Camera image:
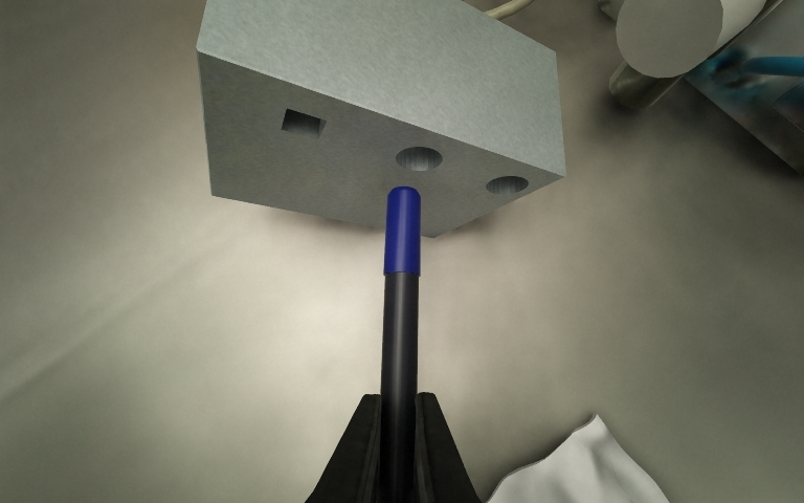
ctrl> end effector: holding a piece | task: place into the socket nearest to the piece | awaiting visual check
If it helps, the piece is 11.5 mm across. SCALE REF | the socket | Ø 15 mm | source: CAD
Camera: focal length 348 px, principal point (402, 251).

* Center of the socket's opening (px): (419, 159)
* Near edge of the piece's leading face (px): (404, 185)
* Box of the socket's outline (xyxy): [395, 146, 442, 170]
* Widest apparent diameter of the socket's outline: 47 px
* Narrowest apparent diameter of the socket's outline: 24 px
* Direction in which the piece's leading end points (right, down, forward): [0.03, -0.97, 0.26]
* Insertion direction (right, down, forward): [0.04, -0.97, 0.26]
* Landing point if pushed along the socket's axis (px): (405, 167)
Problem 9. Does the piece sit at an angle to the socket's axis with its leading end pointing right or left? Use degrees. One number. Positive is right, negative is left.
-1
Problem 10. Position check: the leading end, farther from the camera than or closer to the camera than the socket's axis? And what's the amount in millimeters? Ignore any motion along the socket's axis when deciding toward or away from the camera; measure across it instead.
5.2 mm farther
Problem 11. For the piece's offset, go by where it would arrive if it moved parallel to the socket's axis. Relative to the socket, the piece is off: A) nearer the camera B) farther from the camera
B
